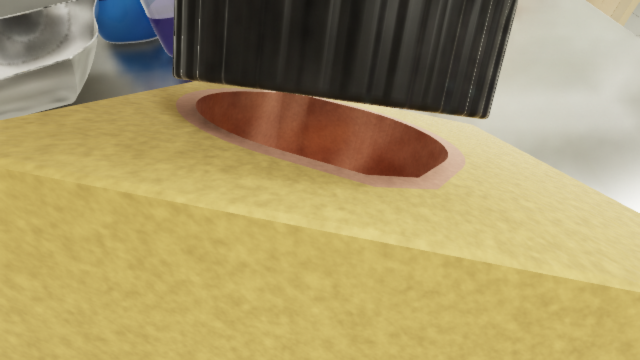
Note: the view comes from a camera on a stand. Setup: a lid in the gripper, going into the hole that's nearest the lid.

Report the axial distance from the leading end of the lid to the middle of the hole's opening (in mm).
7.6 mm
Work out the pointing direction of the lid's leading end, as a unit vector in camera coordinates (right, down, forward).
[-0.13, 0.96, 0.27]
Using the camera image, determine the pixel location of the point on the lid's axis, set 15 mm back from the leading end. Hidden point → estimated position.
(339, 32)
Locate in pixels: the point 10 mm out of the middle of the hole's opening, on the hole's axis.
(333, 84)
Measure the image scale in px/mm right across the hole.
3.4
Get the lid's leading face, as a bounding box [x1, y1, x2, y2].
[173, 78, 487, 120]
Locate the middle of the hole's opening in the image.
(326, 119)
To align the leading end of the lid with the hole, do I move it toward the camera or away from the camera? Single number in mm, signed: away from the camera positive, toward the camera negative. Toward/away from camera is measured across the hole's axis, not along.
11.8
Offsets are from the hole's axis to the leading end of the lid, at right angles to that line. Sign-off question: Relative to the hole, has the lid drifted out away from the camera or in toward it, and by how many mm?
In toward the camera, 11.8 mm
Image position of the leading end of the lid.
(330, 99)
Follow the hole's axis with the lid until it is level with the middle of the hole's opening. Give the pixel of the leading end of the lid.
(324, 129)
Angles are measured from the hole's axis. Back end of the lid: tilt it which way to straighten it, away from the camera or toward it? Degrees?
Toward the camera, 8.1°
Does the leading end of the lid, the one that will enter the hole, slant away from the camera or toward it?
toward
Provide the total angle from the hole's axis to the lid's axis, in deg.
9.0°
